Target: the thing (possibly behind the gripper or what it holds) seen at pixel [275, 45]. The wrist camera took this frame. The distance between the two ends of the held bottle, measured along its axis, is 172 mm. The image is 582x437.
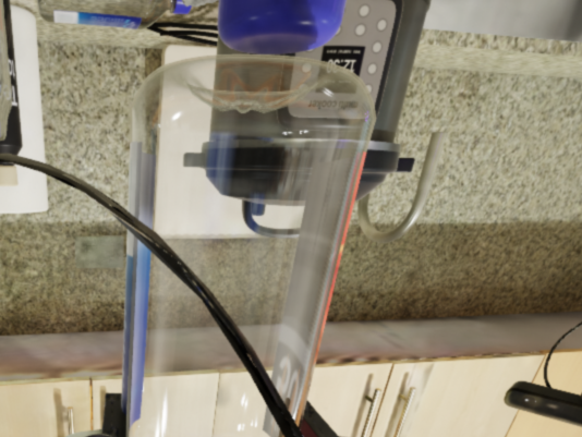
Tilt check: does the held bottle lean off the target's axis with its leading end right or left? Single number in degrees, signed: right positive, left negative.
1
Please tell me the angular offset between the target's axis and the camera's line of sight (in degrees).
80°
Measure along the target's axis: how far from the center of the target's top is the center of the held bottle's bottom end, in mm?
6.4 mm
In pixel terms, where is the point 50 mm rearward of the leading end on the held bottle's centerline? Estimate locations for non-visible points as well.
(224,269)
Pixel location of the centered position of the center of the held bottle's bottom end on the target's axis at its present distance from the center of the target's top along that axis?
(271,75)
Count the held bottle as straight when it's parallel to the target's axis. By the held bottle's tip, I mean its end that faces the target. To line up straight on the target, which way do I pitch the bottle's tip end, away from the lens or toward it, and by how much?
Toward the lens, 3°
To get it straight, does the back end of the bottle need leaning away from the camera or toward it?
Away from the camera
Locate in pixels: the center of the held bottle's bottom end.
(249,76)
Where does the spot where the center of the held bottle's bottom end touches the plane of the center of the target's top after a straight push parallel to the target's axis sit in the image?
(253,46)
